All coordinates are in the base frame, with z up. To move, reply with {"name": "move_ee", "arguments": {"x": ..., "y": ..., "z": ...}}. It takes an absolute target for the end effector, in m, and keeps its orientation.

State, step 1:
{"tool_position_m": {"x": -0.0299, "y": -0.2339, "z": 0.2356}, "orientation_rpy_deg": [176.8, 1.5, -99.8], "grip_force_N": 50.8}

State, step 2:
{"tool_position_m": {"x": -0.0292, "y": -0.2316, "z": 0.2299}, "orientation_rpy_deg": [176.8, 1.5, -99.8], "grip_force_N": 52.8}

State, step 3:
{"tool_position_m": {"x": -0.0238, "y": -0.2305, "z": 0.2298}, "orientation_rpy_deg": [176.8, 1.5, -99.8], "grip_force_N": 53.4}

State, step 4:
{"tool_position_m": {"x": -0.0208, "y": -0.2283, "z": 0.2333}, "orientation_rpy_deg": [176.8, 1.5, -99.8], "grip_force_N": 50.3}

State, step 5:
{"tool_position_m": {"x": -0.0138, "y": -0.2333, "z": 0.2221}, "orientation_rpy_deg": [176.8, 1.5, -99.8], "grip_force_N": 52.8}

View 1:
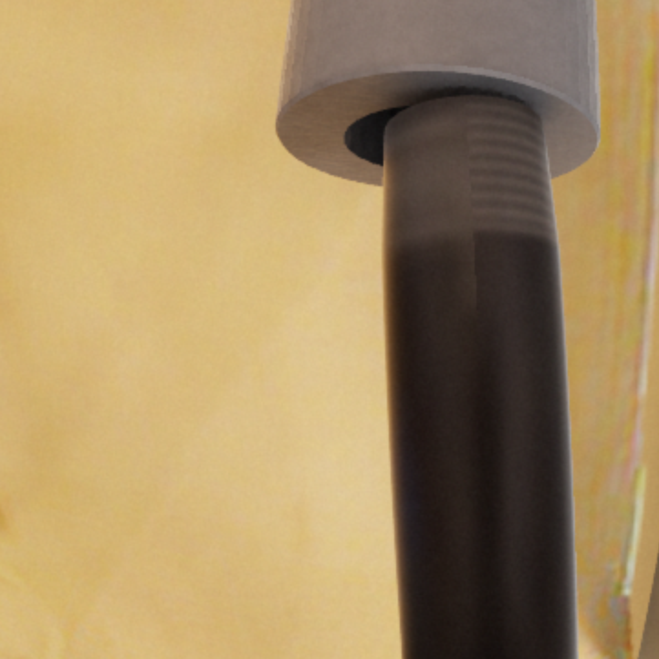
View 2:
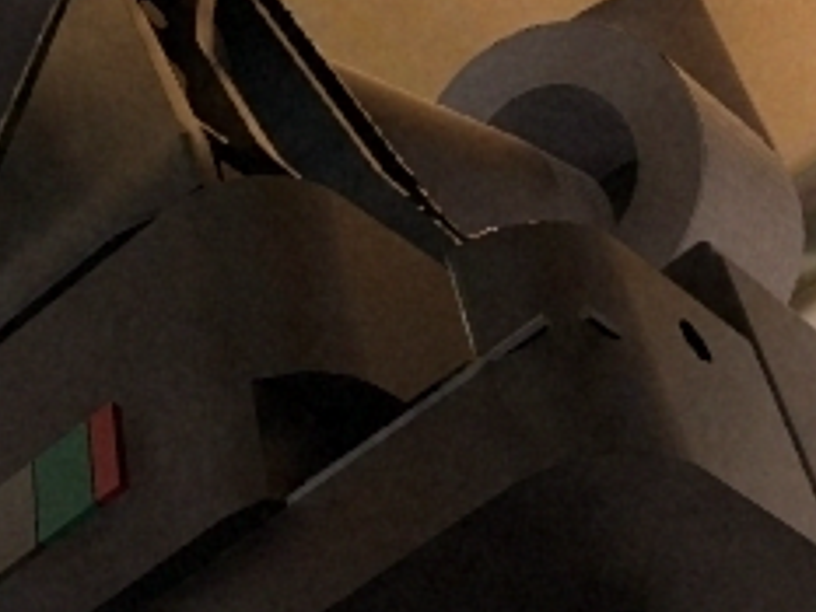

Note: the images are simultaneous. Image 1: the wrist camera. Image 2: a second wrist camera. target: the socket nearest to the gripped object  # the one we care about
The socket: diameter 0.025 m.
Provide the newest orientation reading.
[176.8, 1.5, -99.8]
